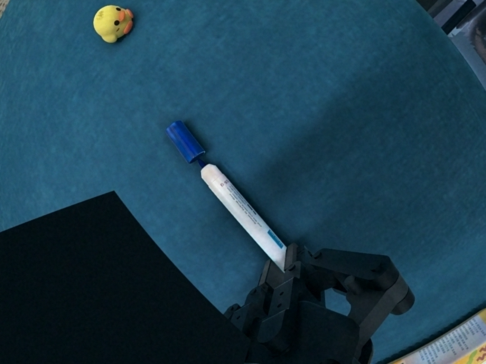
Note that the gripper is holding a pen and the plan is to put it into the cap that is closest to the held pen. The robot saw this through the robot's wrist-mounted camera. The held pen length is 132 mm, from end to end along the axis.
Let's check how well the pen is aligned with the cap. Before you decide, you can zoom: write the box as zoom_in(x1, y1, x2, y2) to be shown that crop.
zoom_in(150, 110, 250, 210)
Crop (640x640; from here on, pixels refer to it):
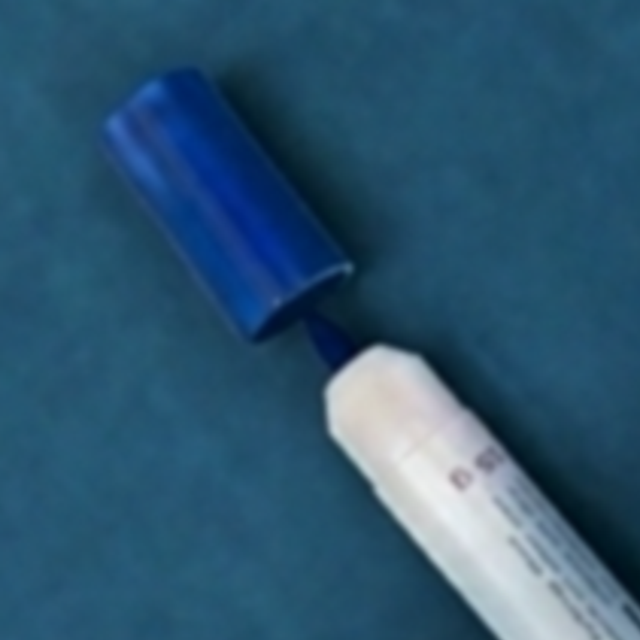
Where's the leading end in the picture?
(308, 315)
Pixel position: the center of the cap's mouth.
(299, 306)
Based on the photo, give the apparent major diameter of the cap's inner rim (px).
121 px
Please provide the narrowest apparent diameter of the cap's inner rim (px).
23 px
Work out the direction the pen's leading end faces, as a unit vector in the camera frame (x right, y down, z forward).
[-0.65, -0.76, 0.02]
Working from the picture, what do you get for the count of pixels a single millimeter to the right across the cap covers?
8.8
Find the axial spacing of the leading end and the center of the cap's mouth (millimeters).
1 mm
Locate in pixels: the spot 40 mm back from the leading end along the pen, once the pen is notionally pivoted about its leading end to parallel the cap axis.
(521, 595)
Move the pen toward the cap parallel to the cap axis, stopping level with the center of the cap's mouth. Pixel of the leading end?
(303, 308)
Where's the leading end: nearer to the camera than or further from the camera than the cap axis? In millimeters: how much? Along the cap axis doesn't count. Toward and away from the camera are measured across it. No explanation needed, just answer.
further, 2 mm
